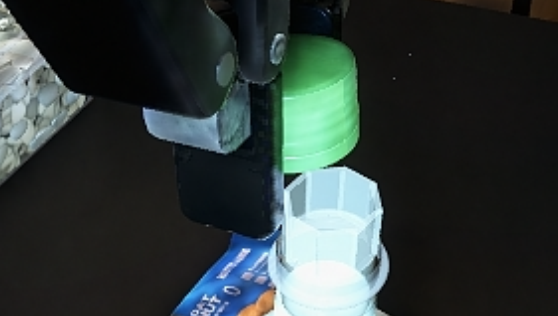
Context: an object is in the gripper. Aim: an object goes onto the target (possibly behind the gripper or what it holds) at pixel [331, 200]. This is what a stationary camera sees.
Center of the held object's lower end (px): [294, 138]
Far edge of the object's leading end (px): [297, 105]
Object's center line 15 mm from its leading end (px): [289, 72]
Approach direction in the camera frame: [0.13, 0.62, 0.77]
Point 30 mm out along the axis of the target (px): [339, 83]
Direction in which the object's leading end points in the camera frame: [0.18, 0.74, 0.65]
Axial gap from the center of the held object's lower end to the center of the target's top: 9.4 mm
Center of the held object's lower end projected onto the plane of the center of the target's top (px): [293, 171]

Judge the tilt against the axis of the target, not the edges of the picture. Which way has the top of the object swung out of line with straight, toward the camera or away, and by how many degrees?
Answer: Away from the camera, 9°

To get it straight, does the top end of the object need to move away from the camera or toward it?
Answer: Toward

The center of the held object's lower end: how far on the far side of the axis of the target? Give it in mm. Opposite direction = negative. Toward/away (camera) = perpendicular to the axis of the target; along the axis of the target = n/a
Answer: +8.5

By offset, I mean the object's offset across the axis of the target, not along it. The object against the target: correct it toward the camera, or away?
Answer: toward the camera
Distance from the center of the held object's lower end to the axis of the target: 11.7 mm
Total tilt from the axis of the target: 10 deg
